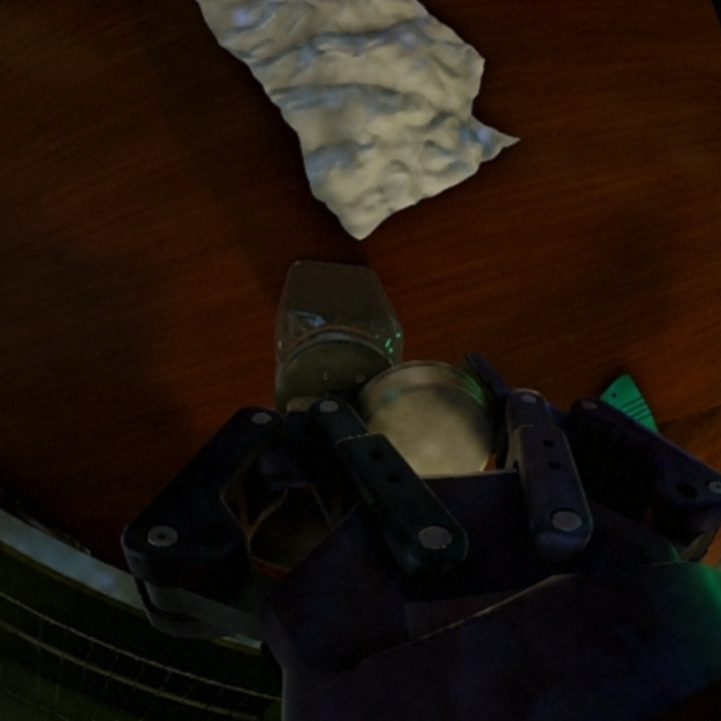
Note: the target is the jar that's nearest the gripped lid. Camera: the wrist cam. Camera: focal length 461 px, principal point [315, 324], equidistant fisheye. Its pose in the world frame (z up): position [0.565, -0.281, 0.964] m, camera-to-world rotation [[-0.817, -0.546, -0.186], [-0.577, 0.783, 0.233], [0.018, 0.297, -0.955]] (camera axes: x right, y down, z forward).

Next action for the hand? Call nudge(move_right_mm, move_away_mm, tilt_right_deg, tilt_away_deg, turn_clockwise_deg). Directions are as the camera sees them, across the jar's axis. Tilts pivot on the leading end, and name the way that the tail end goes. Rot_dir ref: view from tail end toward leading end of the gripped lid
nudge(-21.8, -14.0, 2, -4, 0)
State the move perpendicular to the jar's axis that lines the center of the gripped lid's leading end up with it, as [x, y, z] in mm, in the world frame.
[24.2, 9.1, 0.0]
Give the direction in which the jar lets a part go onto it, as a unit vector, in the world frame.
[0.00, 0.00, -1.00]
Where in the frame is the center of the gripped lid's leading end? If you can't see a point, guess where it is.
[420, 426]
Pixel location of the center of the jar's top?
[340, 406]
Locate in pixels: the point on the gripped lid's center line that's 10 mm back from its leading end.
[426, 445]
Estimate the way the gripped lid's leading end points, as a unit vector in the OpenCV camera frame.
[0.00, -0.38, 0.93]
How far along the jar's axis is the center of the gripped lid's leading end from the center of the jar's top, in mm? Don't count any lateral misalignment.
2.5 mm
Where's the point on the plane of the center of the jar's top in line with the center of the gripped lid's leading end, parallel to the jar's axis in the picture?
[418, 422]
